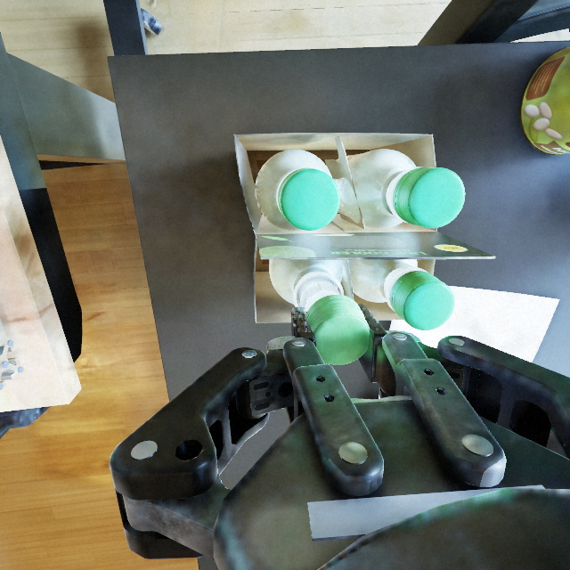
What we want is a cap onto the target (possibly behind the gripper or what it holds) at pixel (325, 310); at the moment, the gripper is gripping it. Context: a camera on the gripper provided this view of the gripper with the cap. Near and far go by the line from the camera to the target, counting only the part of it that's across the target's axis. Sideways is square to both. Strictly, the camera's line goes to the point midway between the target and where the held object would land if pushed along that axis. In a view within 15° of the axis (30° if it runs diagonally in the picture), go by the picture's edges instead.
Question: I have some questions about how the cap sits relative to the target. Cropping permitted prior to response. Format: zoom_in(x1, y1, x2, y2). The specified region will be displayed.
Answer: zoom_in(280, 260, 380, 360)
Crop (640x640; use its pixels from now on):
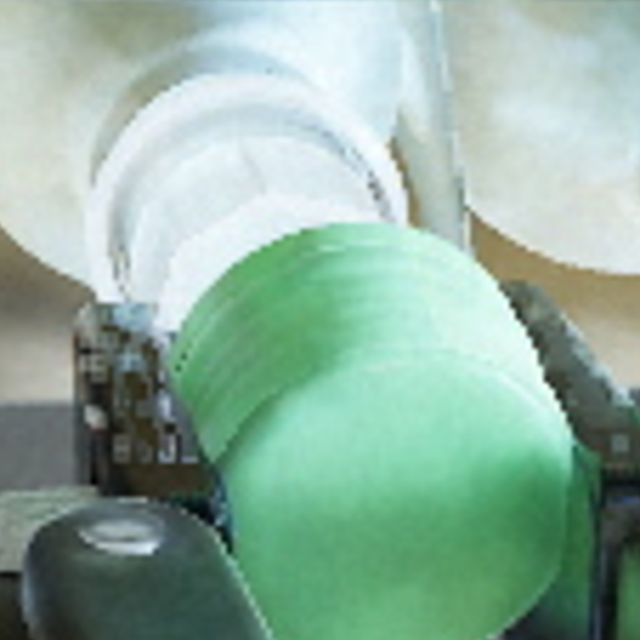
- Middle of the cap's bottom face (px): [342, 384]
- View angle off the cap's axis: 32°
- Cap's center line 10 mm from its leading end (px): [370, 460]

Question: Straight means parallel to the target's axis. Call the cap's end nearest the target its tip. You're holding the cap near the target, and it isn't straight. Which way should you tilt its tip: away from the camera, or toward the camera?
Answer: away

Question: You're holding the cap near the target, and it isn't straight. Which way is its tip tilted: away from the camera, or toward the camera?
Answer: toward
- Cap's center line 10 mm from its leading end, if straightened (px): [371, 445]
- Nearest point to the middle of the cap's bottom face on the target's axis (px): [303, 356]

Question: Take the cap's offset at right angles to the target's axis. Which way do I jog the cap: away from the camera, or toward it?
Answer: toward

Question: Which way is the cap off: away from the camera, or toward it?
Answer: away
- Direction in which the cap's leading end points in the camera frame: [-0.07, -0.41, 0.91]
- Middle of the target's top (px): [288, 323]
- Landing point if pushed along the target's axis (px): [325, 350]
